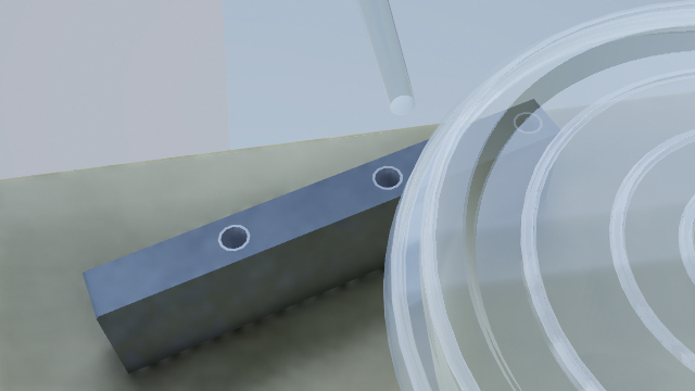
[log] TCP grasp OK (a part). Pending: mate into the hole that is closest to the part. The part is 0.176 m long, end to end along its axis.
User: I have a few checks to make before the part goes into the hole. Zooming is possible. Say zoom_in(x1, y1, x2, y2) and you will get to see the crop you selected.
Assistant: zoom_in(190, 0, 510, 320)
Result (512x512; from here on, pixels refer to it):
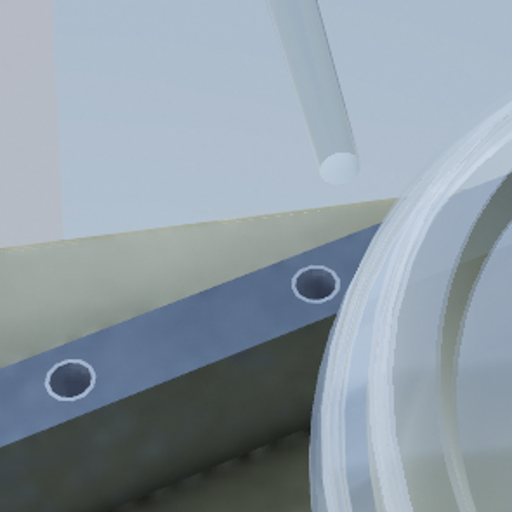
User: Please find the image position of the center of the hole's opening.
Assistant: [315, 283]
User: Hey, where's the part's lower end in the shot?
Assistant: [340, 168]
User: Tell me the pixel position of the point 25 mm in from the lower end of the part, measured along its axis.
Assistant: [305, 47]
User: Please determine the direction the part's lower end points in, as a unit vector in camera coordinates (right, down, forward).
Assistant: [0.23, 0.53, 0.82]
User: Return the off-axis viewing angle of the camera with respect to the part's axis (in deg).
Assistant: 40°
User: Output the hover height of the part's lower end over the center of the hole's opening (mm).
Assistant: 32.0 mm
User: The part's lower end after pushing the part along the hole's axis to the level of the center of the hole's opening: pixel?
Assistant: [337, 304]
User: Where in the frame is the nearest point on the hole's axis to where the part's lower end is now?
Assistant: [315, 146]
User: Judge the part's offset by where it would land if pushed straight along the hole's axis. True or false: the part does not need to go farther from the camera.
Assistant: False
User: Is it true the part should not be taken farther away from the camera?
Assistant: No
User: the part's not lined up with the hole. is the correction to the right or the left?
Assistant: to the left
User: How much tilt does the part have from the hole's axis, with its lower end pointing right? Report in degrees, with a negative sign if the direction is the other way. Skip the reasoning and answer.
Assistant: 11
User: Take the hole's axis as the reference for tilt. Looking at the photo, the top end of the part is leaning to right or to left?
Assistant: left
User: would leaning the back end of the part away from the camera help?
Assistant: yes
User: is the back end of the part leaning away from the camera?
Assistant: no
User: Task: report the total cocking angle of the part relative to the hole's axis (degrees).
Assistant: 12°
